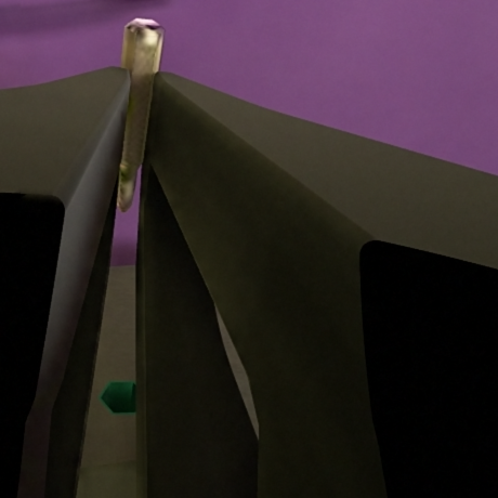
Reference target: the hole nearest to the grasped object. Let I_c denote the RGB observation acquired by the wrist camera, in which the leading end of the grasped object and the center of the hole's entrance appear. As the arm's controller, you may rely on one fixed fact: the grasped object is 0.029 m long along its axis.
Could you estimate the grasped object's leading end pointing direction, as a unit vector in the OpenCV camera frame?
[-0.13, 0.84, 0.53]
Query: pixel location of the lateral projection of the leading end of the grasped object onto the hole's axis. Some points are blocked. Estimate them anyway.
[142, 203]
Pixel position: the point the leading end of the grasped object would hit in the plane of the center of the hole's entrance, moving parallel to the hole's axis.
[106, 408]
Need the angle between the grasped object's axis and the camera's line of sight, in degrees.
51 degrees
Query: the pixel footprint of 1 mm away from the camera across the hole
4.2
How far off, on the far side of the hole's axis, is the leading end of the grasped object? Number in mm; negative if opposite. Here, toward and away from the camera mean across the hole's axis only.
-2.9
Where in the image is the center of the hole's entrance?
[123, 397]
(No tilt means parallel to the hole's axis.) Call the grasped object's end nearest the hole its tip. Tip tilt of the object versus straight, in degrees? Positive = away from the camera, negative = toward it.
+13°
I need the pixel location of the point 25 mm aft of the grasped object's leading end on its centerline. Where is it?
[141, 56]
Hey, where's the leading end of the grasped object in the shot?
[123, 209]
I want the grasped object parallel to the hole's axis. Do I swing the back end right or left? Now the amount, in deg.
Left, 2 degrees
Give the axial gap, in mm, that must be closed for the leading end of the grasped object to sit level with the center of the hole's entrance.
37.2 mm
